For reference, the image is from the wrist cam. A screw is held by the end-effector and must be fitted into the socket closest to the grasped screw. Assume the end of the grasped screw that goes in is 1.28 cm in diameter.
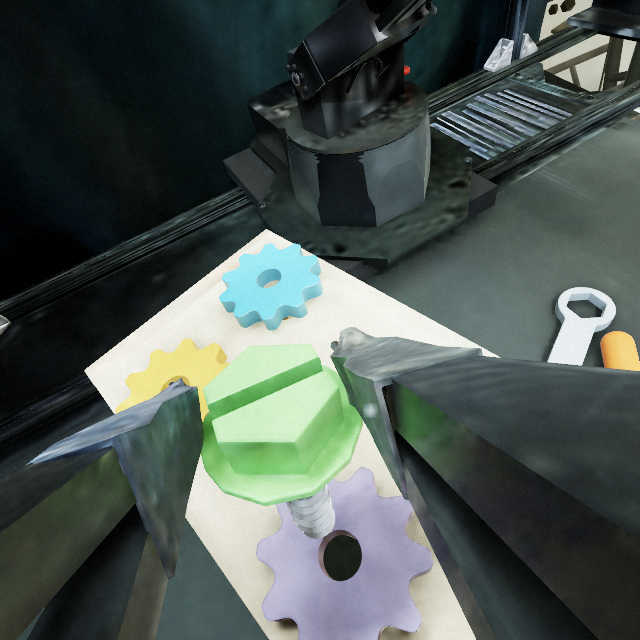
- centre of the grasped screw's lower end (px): (317, 519)
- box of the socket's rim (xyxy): [318, 529, 361, 580]
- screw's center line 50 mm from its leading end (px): (281, 416)
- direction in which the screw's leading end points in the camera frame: [0.14, 0.75, 0.64]
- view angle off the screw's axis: 24°
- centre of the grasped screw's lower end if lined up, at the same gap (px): (332, 547)
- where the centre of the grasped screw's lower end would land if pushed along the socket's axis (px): (325, 527)

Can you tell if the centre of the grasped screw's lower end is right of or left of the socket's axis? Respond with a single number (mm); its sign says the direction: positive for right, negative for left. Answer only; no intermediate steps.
-4.3

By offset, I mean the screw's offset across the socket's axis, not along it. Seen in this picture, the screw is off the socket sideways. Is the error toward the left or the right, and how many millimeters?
Toward the left, 4.3 mm

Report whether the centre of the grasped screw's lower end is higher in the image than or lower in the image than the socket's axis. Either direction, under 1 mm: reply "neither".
higher

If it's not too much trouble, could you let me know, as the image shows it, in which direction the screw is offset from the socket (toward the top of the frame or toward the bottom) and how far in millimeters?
Toward the top of the frame, 7.5 mm

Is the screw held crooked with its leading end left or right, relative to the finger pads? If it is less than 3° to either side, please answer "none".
none

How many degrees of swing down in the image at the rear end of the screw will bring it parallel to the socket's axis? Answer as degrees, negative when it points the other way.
12

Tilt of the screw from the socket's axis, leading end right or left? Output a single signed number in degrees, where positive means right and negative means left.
-3

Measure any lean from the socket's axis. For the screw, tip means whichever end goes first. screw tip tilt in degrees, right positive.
-3
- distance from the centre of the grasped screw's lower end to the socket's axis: 8.6 mm
